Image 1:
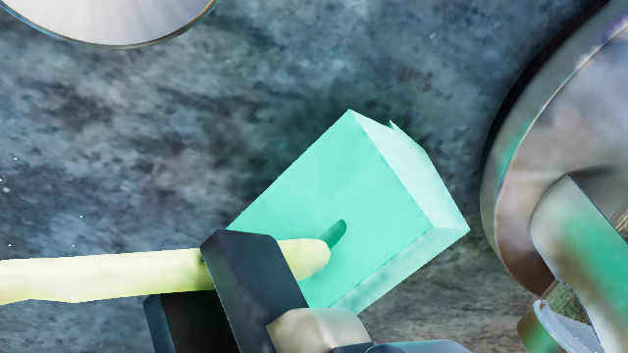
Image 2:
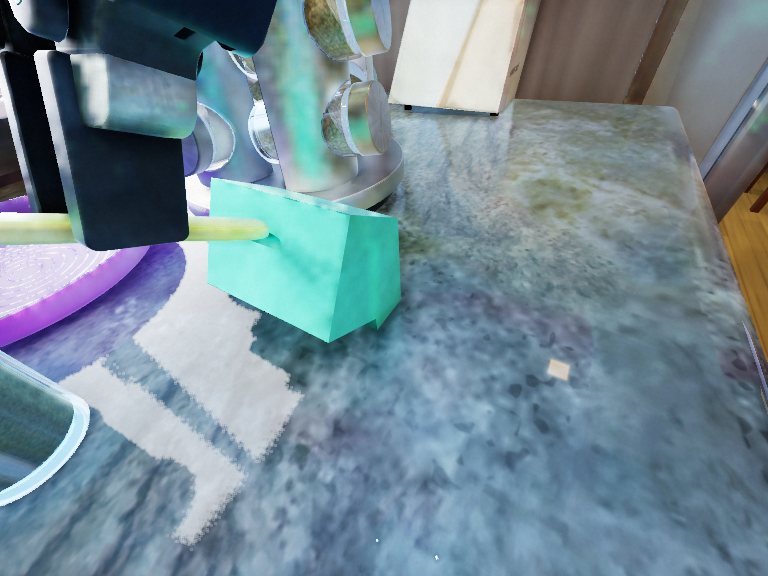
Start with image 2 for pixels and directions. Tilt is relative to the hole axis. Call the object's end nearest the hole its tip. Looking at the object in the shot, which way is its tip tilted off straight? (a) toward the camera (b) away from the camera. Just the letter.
b
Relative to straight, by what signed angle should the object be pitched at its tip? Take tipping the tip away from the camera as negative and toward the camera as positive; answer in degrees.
+3°
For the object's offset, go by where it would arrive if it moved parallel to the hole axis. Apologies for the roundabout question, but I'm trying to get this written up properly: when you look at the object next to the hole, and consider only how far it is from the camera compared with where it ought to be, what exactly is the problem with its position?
It's too close to the camera
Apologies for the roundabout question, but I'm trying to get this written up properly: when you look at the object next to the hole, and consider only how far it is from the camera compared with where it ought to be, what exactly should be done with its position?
Move it farther from the camera
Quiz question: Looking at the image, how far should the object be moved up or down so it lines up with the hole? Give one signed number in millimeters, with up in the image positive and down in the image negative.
-4.4 mm
